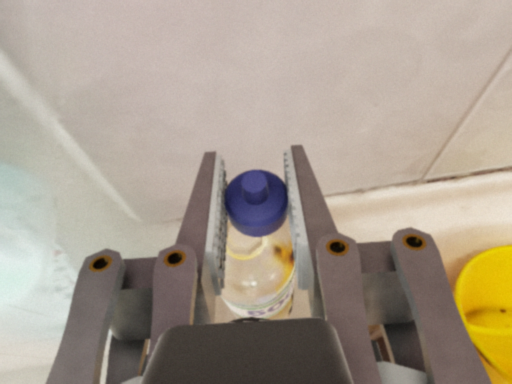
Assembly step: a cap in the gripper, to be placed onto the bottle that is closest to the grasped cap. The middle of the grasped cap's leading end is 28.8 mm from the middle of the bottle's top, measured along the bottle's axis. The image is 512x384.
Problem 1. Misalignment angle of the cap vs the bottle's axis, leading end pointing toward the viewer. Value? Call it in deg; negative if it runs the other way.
2
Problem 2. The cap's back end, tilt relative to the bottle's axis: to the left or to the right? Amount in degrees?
1 deg right
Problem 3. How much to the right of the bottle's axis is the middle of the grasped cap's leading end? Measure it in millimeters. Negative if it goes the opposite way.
8.7
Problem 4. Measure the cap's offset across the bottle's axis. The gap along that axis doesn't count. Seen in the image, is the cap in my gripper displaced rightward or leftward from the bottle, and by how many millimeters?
Rightward, 8.7 mm
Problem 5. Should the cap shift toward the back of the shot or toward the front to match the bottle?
Toward the back
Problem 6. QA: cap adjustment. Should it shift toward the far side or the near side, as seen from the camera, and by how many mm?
Far side, 2.9 mm
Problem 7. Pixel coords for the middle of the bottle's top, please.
(242, 231)
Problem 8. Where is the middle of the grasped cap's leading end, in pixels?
(257, 208)
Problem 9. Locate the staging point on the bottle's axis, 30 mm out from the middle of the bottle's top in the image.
(235, 205)
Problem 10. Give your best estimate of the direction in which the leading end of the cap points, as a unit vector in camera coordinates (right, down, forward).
[0.06, 0.47, 0.88]
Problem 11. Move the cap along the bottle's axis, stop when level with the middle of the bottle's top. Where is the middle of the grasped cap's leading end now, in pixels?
(261, 232)
